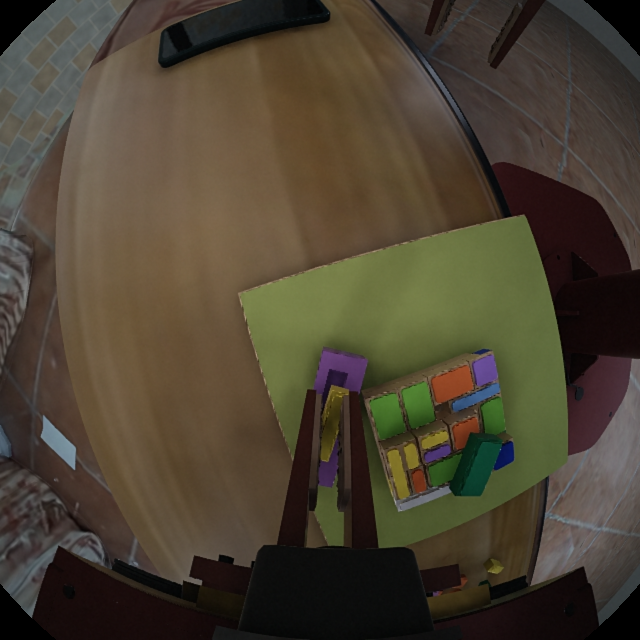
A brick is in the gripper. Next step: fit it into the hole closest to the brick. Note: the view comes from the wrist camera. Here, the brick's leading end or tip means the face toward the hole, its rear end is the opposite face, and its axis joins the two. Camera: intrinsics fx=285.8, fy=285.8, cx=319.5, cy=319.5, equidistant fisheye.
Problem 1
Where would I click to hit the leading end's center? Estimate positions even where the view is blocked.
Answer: [329, 420]

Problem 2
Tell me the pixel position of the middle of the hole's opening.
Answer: [330, 405]

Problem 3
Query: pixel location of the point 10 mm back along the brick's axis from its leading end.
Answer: [330, 428]

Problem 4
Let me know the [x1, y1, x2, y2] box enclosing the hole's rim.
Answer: [312, 368, 348, 438]

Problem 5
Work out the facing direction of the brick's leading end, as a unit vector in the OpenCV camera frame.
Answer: [0.02, 0.00, 1.00]

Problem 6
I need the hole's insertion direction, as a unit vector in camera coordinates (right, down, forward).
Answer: [0.02, 0.02, 1.00]

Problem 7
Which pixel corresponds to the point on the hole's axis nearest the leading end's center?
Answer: [330, 408]

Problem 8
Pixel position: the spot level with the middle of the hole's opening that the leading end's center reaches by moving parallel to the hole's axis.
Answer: [329, 416]

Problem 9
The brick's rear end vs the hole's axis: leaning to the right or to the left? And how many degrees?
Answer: 0°

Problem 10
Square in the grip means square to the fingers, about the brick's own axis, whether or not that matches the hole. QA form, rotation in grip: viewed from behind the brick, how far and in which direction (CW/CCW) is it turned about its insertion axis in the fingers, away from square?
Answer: 13° CW

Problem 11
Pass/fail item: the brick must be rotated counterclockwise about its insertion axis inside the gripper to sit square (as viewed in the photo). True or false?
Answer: True

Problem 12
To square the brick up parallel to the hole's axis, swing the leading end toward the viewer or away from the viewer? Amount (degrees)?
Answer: 1° away

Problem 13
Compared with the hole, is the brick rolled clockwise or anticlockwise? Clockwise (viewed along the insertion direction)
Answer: Clockwise

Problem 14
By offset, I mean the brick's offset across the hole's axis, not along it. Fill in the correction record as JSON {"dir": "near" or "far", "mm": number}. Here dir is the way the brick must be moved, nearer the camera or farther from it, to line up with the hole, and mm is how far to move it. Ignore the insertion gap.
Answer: {"dir": "near", "mm": 5}

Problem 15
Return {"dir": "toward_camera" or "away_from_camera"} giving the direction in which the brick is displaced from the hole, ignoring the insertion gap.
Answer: {"dir": "away_from_camera"}
